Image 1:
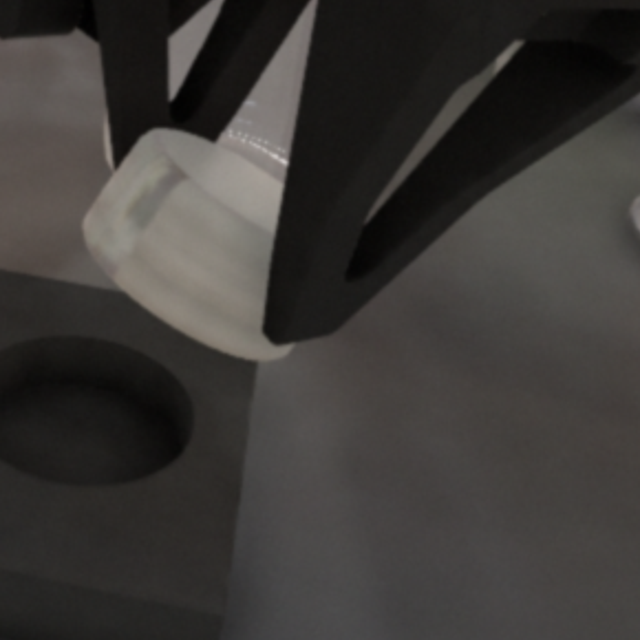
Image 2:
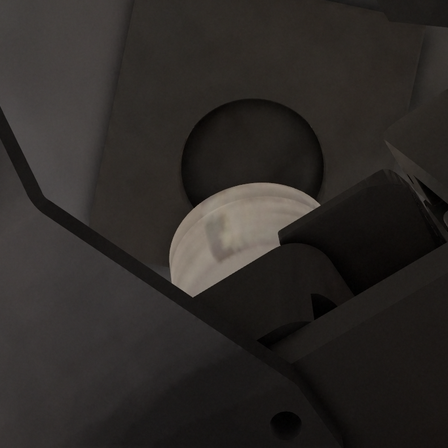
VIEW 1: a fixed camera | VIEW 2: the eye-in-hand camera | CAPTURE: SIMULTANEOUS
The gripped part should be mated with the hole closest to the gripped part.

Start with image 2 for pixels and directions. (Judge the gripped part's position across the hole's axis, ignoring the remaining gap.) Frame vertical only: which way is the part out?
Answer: Toward the bottom

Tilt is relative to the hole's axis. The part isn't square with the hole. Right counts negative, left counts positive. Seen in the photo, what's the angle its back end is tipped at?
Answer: -8.1°

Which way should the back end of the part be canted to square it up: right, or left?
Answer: It should be canted left.

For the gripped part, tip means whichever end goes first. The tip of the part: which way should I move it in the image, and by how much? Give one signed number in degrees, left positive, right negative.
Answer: -8.1°

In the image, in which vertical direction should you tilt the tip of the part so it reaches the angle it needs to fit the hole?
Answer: Down
